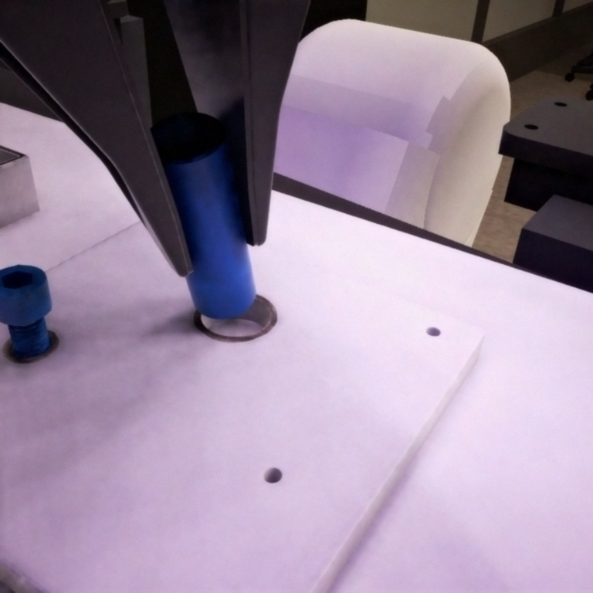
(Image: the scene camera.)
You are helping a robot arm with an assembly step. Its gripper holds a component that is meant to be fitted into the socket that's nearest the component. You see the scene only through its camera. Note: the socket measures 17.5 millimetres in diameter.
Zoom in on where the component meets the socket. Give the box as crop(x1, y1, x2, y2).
crop(90, 70, 450, 430)
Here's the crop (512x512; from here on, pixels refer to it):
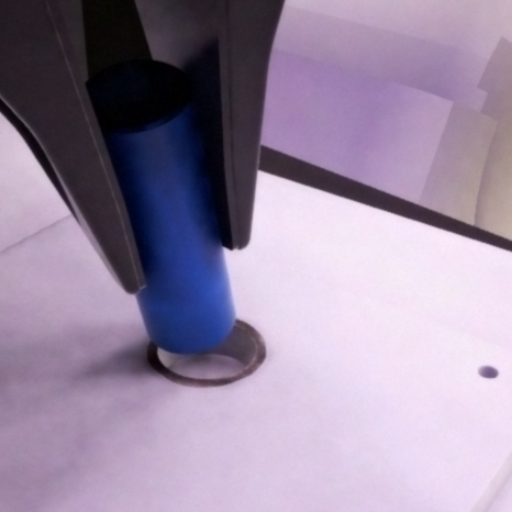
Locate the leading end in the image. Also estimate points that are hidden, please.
[191, 319]
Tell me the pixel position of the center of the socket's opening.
[207, 348]
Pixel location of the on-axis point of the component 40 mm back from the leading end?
[145, 142]
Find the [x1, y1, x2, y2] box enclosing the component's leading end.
[146, 285, 236, 356]
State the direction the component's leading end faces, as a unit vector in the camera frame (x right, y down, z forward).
[0.07, 0.63, 0.78]
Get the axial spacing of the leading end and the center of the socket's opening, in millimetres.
6 mm
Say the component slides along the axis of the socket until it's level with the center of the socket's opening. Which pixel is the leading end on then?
[191, 349]
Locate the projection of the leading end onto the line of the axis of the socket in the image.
[206, 319]
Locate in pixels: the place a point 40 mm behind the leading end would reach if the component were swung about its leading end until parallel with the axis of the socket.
[185, 102]
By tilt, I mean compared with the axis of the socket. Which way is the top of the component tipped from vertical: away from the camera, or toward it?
toward
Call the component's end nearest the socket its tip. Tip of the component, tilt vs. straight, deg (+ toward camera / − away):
-16°
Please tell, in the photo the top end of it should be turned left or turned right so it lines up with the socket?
right
